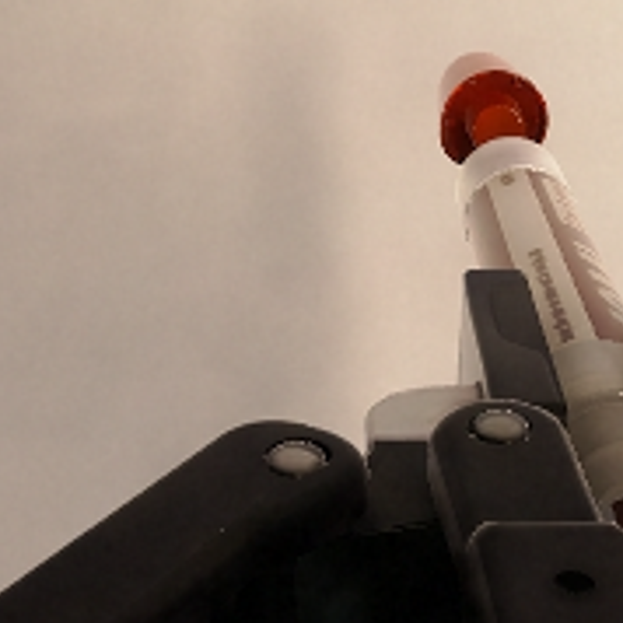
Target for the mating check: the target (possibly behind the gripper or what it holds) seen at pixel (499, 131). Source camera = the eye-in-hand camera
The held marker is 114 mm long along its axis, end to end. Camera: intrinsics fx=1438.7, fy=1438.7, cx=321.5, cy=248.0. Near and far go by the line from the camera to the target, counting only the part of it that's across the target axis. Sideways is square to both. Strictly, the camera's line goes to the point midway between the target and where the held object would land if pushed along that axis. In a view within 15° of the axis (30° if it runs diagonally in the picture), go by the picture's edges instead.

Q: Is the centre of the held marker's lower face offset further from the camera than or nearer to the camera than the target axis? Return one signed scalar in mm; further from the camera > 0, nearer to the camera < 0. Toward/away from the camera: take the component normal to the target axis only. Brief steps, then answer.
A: Leading end at (508, 187), target at (499, 131)
Gap along the axis ≈ 1.4 mm
Pushed straight on, it lands at (507, 184)
Its miss has a component of 51.1 px further from the camera
Scale that way ≈ 5.69 px/mm
Offset = 51.1 / 5.69 = 9.0 mm
So: 9.0
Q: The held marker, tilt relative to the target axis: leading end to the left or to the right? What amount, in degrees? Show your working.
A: Leading end at (508, 187)
50 mm back along its center line: (552, 303)
If it were straight, that would be at (562, 300)
The difference has a component of 9.6 px to the left
At about 7.51 px/mm, that's 9.6 / 7.51 = 1.3 mm
Its back end leans asin(1.3 / 50) = 1° that way, so its leading end points to the right
So: 1° right
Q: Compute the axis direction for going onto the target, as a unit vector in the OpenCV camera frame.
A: [-0.02, -0.34, 0.94]
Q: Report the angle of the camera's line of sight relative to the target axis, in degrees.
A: 17
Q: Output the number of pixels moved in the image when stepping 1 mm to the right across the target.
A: 6.1
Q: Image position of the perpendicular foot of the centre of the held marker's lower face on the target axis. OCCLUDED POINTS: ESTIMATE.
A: (500, 134)
